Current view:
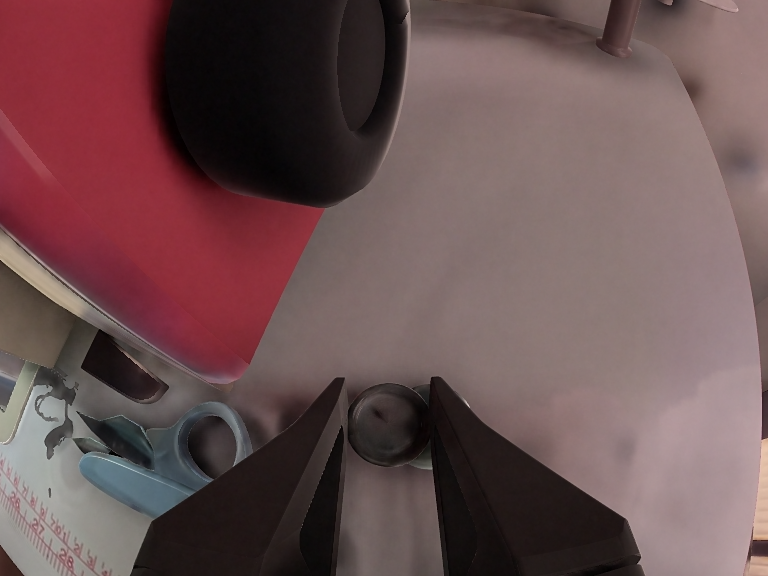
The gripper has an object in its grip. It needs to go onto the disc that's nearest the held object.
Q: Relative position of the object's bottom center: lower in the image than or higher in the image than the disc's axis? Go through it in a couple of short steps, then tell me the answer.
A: Bottom at [388, 425], disc at [430, 425]
Gap along the axis ≈ 9.3 mm
Pushed straight on, it lands at [391, 429]
Its miss has a component of 2.9 px toward the bottom of the picture
Scale that way ≈ 2.89 px/mm
Offset = 2.9 / 2.89 = 1.0 mm
Answer: lower

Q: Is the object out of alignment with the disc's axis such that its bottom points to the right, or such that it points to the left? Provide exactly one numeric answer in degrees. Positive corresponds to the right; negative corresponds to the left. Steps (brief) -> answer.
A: Bottom at [388, 425]
10 mm back along its center line: [388, 420]
If it were straight, that would be at [386, 420]
The difference has a component of 2.4 px to the right
At about 3.46 px/mm, that's 2.4 / 3.46 = 0.7 mm
Its upper end leans asin(0.7 / 10) = 4° that way, so its bottom points to the left
Answer: -4
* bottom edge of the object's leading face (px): [388, 467]
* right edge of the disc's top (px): [474, 423]
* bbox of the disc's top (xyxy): [387, 383, 474, 468]
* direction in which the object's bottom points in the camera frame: [0.02, 0.48, 0.87]
